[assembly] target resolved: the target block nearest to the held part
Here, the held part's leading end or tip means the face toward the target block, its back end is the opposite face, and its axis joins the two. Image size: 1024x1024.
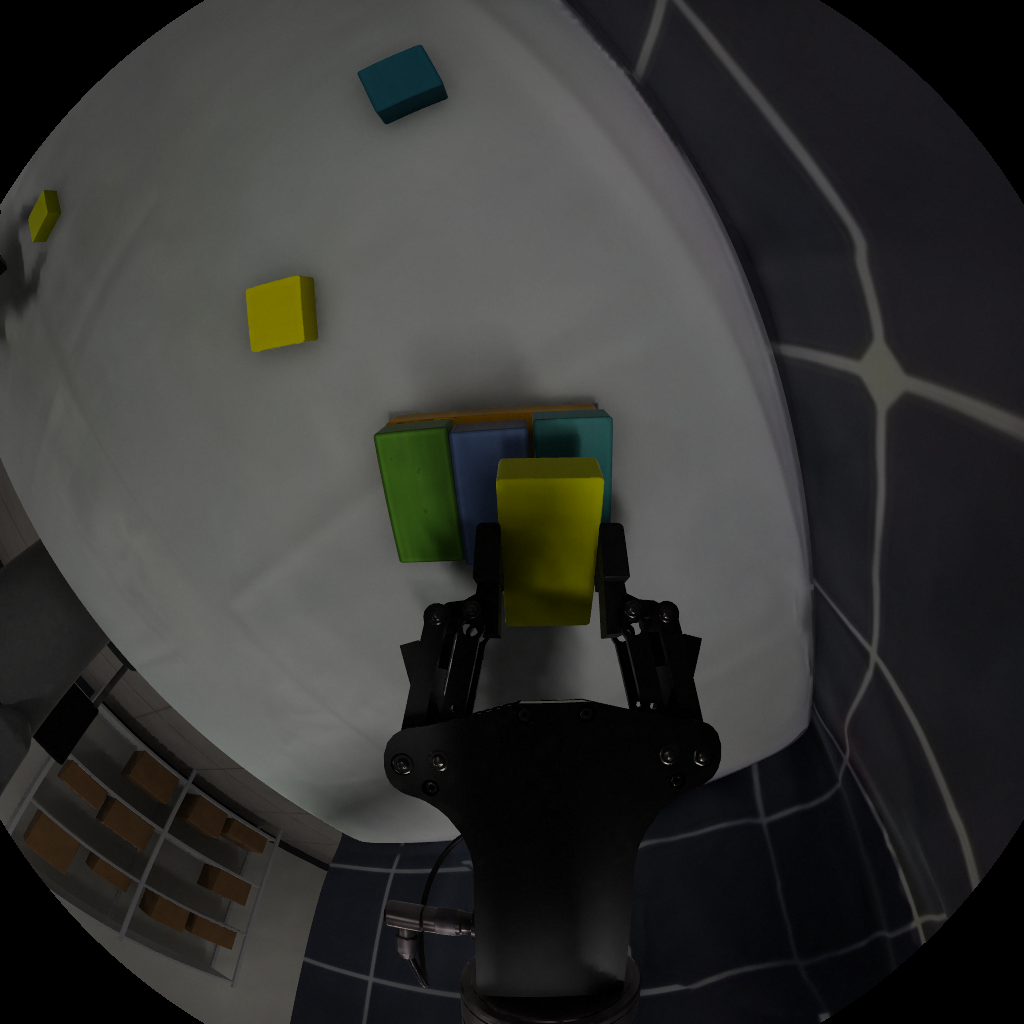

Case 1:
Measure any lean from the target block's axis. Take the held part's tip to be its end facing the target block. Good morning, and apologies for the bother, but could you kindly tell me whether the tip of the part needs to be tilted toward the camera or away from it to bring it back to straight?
Away

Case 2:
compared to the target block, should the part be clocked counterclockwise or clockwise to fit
counterclockwise

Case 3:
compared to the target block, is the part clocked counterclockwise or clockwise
clockwise

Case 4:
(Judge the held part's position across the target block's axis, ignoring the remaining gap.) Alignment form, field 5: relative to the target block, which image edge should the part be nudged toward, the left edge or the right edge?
Left edge

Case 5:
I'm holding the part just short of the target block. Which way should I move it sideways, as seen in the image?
Left.
